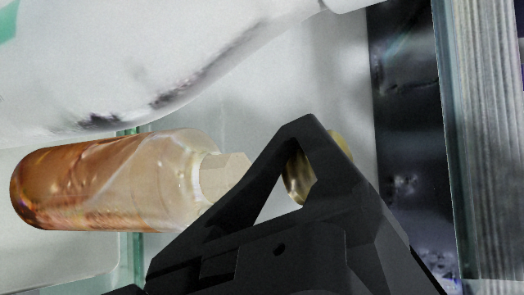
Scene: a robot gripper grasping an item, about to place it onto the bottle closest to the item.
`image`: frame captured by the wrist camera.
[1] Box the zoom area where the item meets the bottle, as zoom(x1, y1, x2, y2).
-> zoom(200, 90, 350, 240)
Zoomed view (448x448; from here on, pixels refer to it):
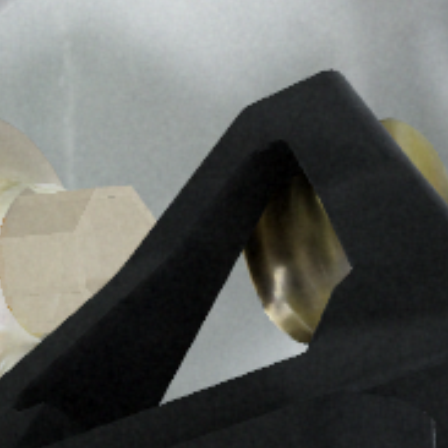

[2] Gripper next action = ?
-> Tilt the item's rear end 7° toward the bottom of the picture, pivoting on its leading end. Then push it straight on.

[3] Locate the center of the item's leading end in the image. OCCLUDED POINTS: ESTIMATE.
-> (295, 243)

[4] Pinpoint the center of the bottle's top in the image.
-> (120, 255)

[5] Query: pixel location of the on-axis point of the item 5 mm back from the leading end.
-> (329, 235)

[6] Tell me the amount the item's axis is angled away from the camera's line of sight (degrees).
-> 60°

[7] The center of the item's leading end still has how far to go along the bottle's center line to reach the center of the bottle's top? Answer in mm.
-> 27.8 mm

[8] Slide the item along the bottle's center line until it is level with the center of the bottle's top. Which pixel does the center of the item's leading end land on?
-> (123, 256)

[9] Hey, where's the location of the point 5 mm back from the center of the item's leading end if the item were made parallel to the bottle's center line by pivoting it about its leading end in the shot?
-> (330, 240)
